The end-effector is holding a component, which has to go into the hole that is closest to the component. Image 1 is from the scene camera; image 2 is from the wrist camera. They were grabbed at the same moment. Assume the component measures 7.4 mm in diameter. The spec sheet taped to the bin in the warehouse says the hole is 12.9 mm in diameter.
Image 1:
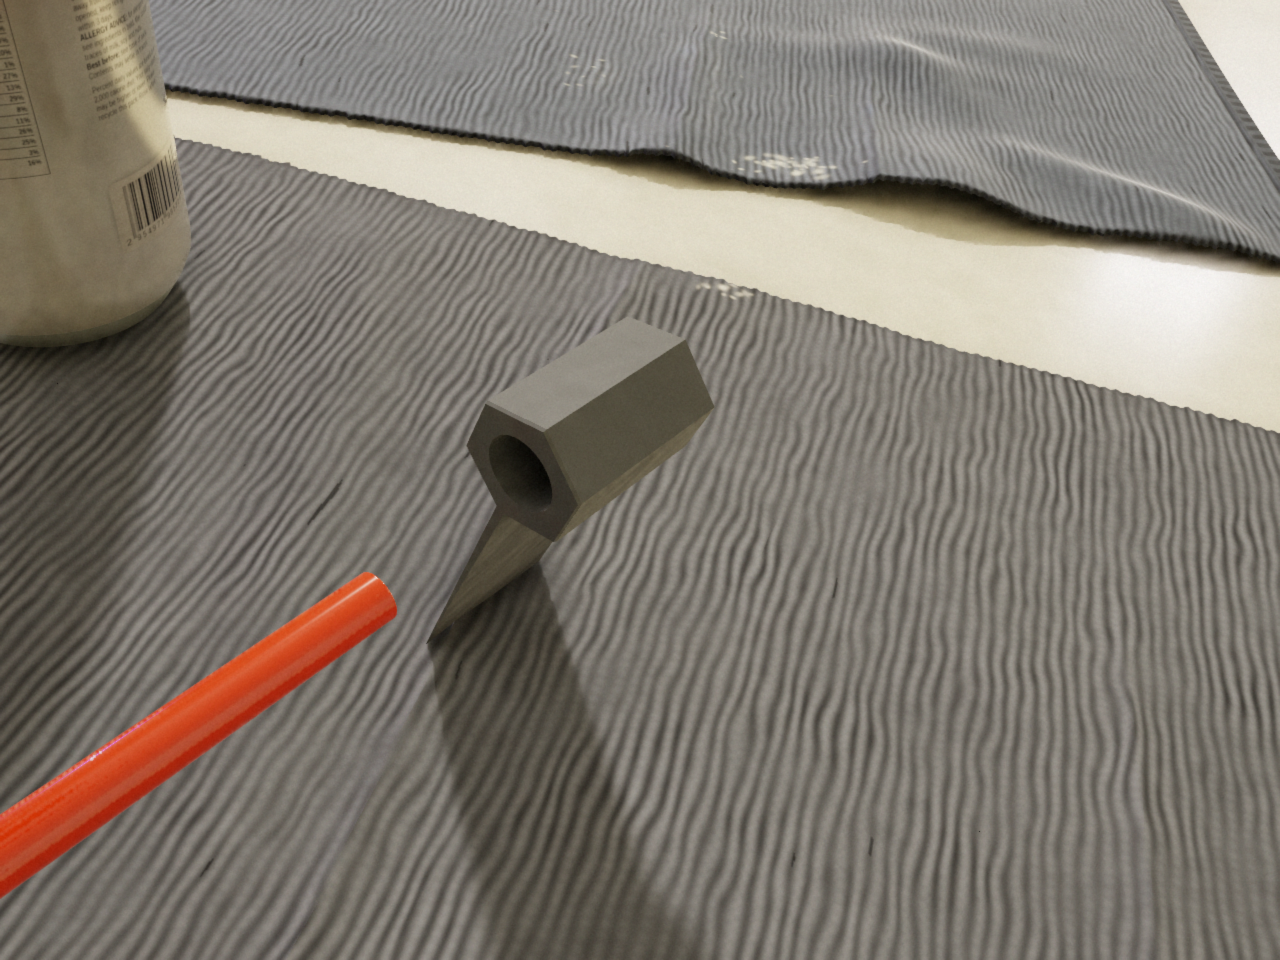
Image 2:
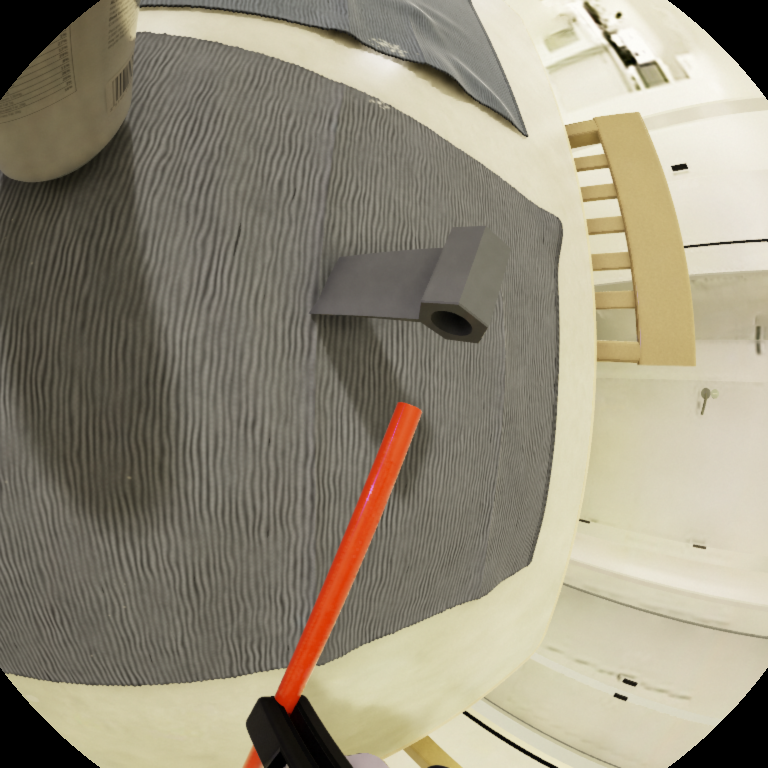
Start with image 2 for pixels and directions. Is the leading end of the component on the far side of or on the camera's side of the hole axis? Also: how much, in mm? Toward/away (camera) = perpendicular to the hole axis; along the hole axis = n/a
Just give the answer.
Far side, 3.7 mm
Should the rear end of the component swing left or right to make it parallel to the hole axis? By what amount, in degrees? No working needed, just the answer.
Left, 1°
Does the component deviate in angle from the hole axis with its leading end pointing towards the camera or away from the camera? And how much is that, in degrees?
0°
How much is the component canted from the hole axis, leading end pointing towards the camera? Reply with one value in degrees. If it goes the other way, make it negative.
0
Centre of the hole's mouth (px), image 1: (520, 474)
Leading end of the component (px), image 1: (379, 595)
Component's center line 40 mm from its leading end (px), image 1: (102, 786)
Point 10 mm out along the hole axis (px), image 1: (469, 508)
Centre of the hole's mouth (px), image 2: (451, 323)
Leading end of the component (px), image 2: (409, 407)
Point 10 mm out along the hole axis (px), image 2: (440, 353)
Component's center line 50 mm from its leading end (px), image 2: (342, 572)
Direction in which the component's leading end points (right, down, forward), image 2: [0.37, -0.90, 0.25]
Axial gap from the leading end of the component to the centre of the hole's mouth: 26.9 mm
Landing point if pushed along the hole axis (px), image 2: (441, 326)
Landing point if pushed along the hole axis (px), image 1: (521, 497)
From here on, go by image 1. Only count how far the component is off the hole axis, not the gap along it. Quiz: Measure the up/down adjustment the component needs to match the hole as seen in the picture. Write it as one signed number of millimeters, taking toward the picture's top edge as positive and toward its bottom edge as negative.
+2.9 mm
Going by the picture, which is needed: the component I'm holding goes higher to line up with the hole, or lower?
higher
